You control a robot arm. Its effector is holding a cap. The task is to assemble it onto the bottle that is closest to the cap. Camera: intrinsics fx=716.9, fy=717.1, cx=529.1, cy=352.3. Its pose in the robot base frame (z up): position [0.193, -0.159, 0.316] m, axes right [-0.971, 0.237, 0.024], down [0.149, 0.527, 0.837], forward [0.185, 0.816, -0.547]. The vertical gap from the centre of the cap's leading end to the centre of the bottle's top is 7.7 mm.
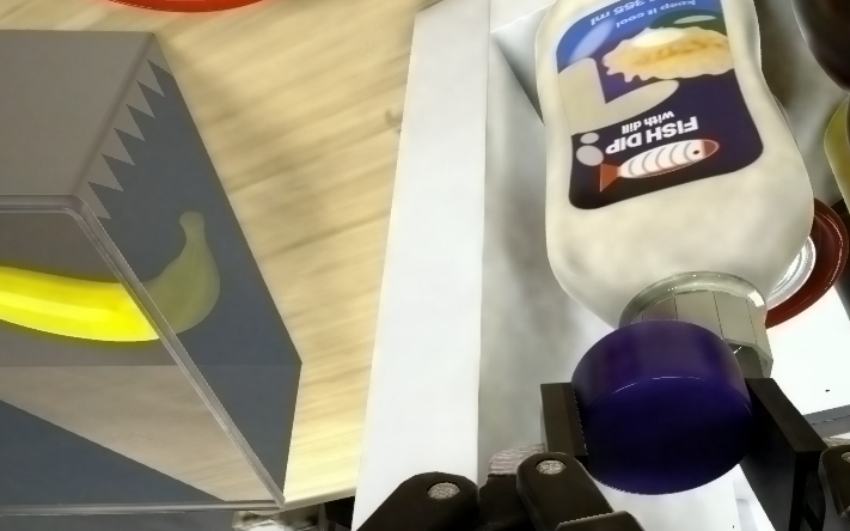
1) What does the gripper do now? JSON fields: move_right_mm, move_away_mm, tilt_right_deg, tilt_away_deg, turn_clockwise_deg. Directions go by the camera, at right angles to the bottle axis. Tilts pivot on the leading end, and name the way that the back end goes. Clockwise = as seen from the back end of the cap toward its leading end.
{"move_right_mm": 11.7, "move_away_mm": 13.8, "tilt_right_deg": -4, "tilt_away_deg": 13, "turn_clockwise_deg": 0}
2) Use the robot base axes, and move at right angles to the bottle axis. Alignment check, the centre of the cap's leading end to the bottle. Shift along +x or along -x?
-x
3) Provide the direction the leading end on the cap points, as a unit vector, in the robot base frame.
[0.06, 0.23, -0.97]
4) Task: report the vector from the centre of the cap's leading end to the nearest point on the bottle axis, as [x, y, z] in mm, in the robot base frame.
[-11.9, 13.6, 0.0]
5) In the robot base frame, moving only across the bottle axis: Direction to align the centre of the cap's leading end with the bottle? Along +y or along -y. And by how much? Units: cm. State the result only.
+y, 1.36 cm
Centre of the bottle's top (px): [700, 378]
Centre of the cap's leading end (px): [652, 384]
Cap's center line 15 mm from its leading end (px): [662, 433]
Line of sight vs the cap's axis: 47°
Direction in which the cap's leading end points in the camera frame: [-0.03, -0.68, 0.73]
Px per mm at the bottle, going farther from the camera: 2.0
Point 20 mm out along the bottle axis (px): [713, 449]
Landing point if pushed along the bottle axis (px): [648, 357]
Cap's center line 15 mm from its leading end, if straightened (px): [660, 441]
